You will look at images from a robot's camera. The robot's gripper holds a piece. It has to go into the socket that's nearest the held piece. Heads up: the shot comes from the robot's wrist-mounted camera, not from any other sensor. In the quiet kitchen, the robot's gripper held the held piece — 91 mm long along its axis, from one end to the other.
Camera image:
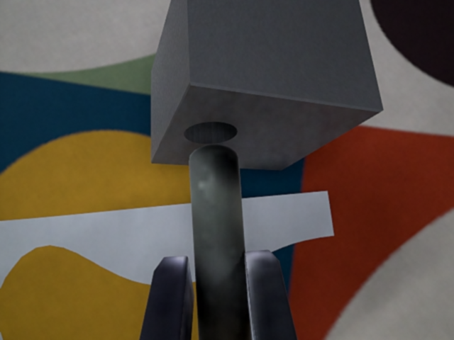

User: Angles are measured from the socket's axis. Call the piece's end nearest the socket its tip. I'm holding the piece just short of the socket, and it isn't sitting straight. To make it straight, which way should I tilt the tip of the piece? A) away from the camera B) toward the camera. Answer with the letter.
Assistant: A
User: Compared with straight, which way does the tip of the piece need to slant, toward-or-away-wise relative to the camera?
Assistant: Away from the camera
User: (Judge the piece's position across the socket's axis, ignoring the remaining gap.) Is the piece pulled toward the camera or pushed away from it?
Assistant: pushed
